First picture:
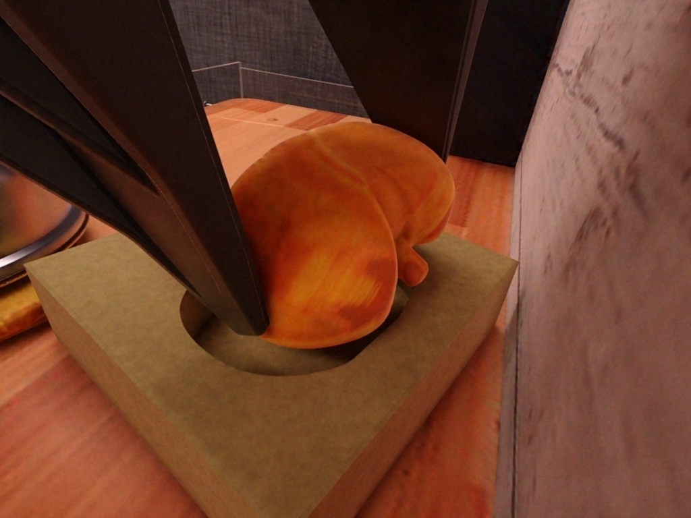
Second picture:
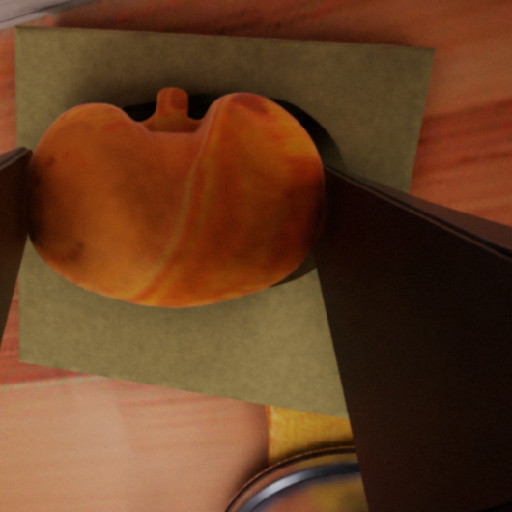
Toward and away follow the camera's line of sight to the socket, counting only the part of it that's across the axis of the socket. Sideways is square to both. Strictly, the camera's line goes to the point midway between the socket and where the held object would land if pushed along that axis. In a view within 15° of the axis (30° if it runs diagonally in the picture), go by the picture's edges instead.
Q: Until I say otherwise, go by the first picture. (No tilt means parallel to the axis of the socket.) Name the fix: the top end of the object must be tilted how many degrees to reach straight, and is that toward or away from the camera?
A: 13 degrees away from the camera
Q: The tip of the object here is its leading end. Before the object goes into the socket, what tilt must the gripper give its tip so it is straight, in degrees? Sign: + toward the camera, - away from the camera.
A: +13°
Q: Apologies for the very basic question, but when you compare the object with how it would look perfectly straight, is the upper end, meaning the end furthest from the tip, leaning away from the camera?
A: No
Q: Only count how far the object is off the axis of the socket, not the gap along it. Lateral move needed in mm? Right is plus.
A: -5.9 mm
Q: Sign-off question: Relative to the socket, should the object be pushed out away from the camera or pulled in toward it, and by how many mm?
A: In toward the camera, 3.4 mm
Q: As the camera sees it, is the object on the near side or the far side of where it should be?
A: the far side
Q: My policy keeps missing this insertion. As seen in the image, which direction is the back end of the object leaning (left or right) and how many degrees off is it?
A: Left, 5 degrees
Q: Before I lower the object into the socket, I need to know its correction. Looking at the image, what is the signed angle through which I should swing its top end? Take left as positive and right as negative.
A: -5°
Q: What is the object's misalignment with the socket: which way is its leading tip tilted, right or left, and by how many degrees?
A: Right, 5 degrees
